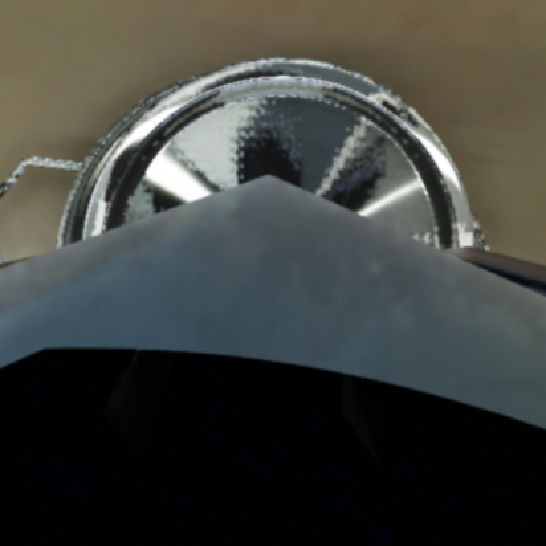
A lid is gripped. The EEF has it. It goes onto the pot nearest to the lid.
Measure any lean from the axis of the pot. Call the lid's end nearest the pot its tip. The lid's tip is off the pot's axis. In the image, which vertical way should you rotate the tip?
Down

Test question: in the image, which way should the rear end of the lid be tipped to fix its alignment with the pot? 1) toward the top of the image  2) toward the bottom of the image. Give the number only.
1
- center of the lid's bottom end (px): x=281, y=253
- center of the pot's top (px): x=244, y=250
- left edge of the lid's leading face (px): x=82, y=254
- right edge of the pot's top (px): x=427, y=249
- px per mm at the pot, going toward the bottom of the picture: 3.8

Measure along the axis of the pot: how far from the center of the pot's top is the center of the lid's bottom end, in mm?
Unclear when looking along the axis: roughly 6 to 26 mm. A side view would help.
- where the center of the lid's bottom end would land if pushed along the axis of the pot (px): x=280, y=247
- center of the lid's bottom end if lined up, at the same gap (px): x=243, y=256
